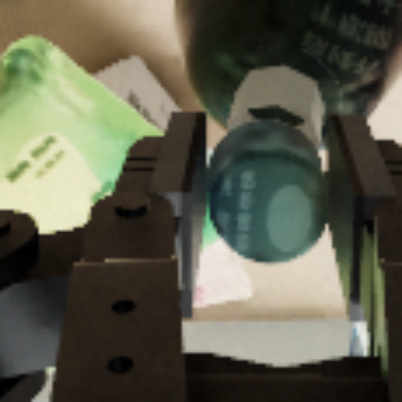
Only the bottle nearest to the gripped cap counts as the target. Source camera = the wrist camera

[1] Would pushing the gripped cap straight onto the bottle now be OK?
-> No. Tilt the gripped cap's back end 6 degrees to the left and 22 degrees further from the camera, pivoting on its leading end. Move the gripped cap 2 mm nearer to the camera. Then guide it straight on.
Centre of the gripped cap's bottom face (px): (266, 175)
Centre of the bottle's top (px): (273, 135)
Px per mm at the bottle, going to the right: 4.7
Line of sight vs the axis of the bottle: 43 degrees
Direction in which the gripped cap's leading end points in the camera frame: [0.00, -0.24, 0.97]
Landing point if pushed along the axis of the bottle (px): (272, 141)
